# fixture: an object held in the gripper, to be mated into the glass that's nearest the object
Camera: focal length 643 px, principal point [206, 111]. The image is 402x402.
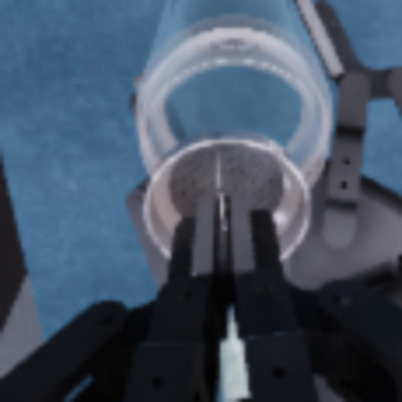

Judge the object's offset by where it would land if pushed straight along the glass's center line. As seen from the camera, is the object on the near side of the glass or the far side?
far
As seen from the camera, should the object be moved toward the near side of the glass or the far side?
near
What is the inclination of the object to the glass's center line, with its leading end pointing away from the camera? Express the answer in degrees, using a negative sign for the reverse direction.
-1
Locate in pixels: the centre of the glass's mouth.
[234, 145]
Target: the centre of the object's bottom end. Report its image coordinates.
[226, 186]
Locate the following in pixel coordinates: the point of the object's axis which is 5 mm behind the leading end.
[226, 195]
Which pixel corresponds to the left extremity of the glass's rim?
[149, 147]
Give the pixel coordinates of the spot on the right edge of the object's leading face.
[291, 185]
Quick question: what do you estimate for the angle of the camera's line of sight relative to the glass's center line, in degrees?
27 deg
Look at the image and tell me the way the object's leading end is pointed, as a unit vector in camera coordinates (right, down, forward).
[0.01, -0.44, 0.90]
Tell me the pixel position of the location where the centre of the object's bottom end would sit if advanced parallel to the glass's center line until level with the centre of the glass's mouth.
[226, 177]
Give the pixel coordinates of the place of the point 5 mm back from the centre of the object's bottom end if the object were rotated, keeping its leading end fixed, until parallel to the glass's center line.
[226, 194]
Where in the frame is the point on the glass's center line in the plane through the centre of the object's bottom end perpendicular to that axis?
[234, 153]
